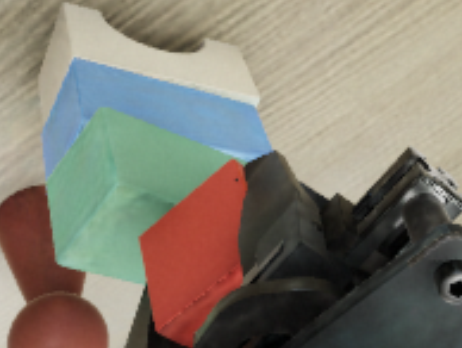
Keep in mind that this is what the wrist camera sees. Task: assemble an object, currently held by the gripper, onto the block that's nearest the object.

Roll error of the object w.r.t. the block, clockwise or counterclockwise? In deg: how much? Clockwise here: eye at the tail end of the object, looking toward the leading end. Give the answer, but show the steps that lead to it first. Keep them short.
Across its leading end, its midline runs from (183, 264) to (271, 185)
Matched to the block, that would run from (192, 268) to (262, 180)
So it's rolled about 11° clockwise
Answer: 11 degrees clockwise
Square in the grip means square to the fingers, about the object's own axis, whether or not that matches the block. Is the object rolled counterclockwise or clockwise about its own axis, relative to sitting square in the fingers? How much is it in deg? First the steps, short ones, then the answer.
Across its leading end, its midline runs from (183, 264) to (271, 185)
Square in the fingers, that would run from (190, 268) to (265, 181)
So it's rolled about 9° clockwise
Answer: 9 degrees clockwise
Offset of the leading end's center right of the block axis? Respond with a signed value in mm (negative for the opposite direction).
11.3
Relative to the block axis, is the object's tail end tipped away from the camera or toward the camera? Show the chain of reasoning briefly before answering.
Leading end at (226, 226)
10 mm back along its center line: (236, 254)
If it were straight, that would be at (237, 257)
The difference has a component of 3.5 px toward the camera
At about 2.78 px/mm, that's 3.5 / 2.78 = 1.3 mm
Its tail end leans asin(1.3 / 10) = 7° that way, so its leading end points away from the camera
Answer: toward
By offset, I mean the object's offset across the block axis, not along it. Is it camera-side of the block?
Yes.
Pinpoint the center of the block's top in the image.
(186, 255)
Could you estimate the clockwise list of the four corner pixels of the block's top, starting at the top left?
(117, 182), (306, 246), (241, 312), (53, 266)
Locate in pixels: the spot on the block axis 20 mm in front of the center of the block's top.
(204, 319)
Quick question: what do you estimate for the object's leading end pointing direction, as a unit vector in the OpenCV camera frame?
[-0.25, -0.59, 0.76]
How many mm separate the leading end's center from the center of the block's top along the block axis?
5.2 mm
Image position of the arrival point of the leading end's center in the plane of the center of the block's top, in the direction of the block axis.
(221, 210)
